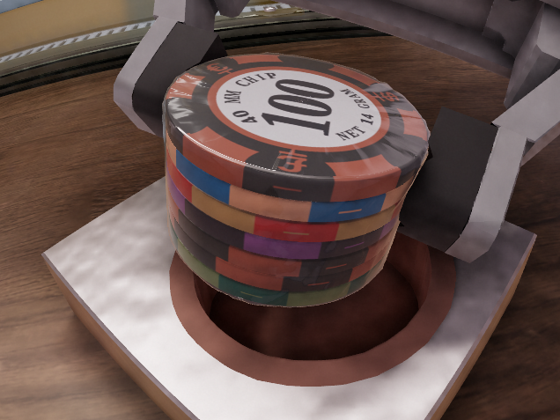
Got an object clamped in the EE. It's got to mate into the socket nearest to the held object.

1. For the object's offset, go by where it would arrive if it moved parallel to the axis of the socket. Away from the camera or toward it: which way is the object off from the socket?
away
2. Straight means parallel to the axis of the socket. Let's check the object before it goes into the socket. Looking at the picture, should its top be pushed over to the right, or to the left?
Left
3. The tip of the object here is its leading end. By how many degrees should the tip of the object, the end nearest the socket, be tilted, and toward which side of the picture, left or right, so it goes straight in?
11.1° to the right
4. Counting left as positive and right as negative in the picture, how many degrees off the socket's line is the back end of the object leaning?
-11.1°
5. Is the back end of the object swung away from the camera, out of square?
No
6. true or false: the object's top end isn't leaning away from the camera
true
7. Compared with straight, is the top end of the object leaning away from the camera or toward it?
Toward
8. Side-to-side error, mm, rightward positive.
-5 mm
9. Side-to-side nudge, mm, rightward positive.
5 mm
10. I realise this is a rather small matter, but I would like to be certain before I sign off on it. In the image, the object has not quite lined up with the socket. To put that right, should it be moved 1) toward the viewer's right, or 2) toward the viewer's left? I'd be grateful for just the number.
1
